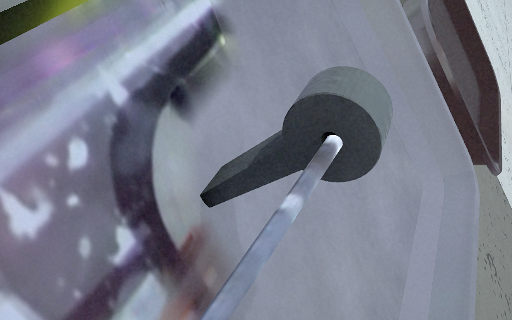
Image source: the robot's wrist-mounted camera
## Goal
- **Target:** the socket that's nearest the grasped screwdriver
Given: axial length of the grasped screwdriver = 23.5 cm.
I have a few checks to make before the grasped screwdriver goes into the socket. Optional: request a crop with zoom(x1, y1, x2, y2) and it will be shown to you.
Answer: zoom(260, 60, 400, 200)
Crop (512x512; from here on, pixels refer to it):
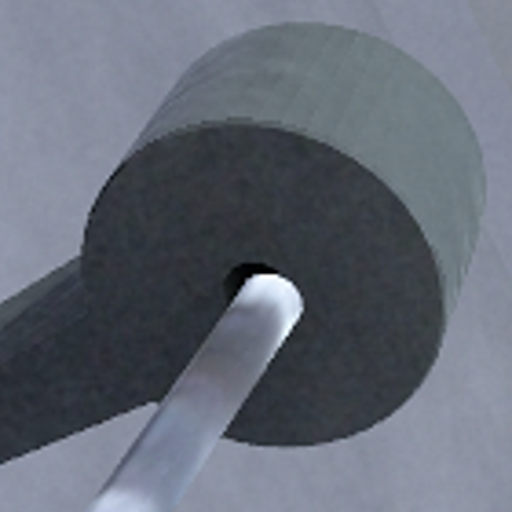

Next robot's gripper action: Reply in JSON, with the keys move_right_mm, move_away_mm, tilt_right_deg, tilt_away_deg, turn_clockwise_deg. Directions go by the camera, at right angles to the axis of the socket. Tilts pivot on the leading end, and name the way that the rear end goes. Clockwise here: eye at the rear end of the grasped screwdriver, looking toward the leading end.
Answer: {"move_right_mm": -1.6, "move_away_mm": 9.8, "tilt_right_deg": 5, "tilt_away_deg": -3, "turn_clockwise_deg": 0}

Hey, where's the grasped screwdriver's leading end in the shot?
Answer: [274, 297]

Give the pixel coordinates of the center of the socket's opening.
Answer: [256, 293]

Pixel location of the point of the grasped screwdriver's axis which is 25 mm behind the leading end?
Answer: [164, 449]

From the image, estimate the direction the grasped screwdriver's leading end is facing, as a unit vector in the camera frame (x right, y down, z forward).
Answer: [0.45, -0.50, 0.74]

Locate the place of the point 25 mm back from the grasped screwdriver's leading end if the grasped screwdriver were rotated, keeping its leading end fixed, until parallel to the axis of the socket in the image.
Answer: [197, 453]

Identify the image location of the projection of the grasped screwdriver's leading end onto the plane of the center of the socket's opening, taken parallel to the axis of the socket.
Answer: [312, 220]

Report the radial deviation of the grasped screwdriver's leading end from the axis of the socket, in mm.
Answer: 9.9 mm
